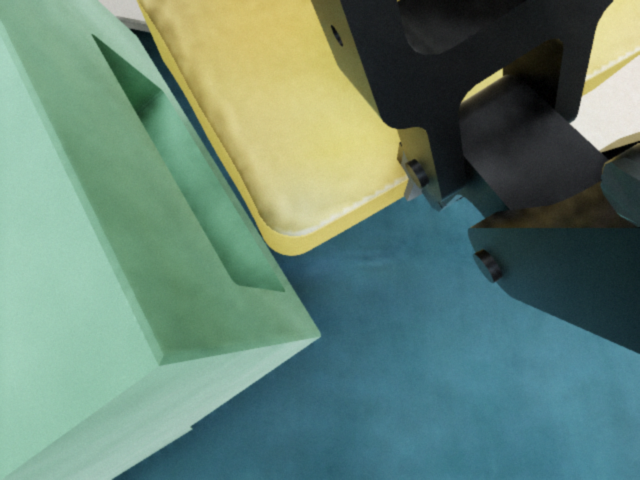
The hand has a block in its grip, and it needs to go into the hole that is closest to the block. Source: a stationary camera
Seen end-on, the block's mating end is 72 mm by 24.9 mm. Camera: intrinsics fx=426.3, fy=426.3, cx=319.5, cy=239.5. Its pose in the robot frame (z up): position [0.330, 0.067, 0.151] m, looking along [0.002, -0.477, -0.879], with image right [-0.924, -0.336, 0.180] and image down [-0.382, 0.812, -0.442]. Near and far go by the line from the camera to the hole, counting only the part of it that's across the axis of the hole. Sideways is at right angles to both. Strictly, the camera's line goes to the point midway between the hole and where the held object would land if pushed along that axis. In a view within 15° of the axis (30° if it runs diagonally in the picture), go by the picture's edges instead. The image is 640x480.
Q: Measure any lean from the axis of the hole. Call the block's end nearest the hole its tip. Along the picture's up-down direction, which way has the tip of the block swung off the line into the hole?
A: Upward
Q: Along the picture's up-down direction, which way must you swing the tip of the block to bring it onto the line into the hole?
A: Downward
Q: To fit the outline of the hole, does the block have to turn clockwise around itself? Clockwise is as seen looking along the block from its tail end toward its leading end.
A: Yes
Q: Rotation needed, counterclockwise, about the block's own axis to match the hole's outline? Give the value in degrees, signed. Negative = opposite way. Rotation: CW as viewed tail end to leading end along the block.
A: -10
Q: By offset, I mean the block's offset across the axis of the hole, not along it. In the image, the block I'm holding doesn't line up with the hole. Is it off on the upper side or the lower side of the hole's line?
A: upper
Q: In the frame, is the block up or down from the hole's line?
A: It's up from the line in the frame.
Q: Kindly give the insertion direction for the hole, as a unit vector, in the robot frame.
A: [0.52, 0.68, -0.51]
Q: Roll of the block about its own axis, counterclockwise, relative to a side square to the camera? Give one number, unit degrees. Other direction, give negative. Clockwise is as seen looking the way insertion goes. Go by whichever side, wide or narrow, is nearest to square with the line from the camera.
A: -27
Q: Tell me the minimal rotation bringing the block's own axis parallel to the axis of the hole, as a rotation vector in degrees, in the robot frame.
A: [-14, 12, 1]
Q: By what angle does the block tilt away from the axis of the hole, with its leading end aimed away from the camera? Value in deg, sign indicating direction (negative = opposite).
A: -14
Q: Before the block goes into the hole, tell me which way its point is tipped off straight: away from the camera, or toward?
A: Toward
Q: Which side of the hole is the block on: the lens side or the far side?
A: the lens side
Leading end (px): (204, 130)
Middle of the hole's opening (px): (190, 165)
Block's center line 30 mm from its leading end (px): (313, 78)
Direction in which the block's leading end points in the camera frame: [-0.86, 0.48, -0.18]
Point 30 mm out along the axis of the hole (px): (282, 93)
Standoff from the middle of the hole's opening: 10.1 mm
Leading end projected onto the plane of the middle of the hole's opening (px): (172, 156)
